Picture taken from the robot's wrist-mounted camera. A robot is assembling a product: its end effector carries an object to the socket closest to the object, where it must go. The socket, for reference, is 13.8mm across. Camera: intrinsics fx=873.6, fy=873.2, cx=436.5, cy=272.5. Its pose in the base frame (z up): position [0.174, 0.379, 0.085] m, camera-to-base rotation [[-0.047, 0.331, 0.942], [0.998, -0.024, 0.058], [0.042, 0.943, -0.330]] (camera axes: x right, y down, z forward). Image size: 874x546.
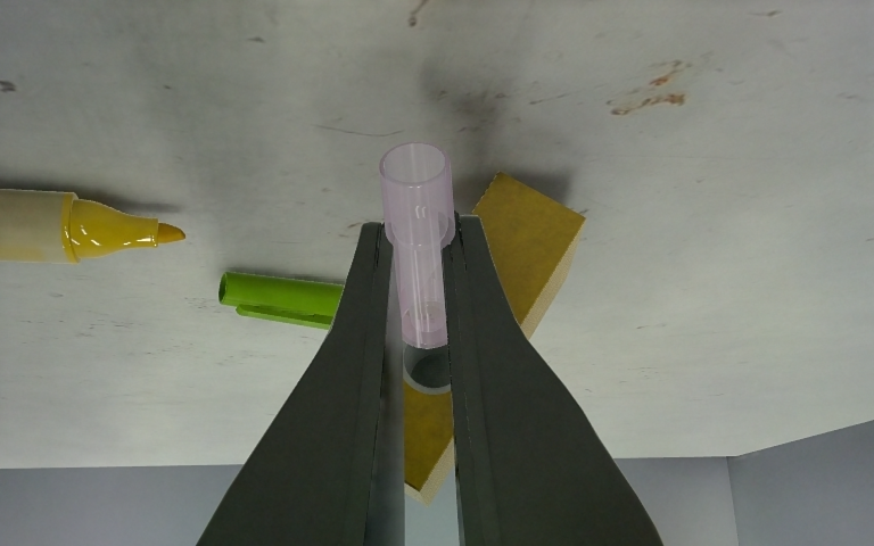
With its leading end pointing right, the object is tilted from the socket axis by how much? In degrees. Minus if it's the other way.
1
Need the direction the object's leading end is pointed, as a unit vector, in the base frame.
[0.91, 0.08, 0.42]
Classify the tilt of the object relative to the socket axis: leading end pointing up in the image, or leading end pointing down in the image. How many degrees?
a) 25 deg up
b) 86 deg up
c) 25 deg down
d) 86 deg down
c
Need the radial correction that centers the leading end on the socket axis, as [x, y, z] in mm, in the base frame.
[0.0, 0.1, 0.0]
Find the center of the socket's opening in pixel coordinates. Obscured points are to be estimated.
[434, 357]
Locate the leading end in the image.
[428, 323]
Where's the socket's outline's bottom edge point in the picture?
[434, 388]
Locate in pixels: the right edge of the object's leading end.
[462, 322]
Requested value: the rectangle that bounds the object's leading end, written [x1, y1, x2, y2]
[395, 298, 462, 349]
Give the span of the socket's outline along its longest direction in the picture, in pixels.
61 px
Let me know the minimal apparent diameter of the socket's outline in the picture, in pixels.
59 px
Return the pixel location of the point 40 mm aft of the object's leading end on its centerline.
[414, 162]
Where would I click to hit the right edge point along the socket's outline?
[464, 357]
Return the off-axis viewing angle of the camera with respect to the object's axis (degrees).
41 deg
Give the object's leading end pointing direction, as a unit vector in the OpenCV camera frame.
[0.05, 0.69, 0.72]
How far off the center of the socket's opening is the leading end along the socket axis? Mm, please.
Can't tell exactly when looking along the axis: probably 11 to 32 mm. A side view would help.
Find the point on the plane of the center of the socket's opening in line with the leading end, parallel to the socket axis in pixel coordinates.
[433, 358]
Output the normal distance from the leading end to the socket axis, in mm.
0.1 mm
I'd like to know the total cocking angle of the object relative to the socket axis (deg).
25 deg
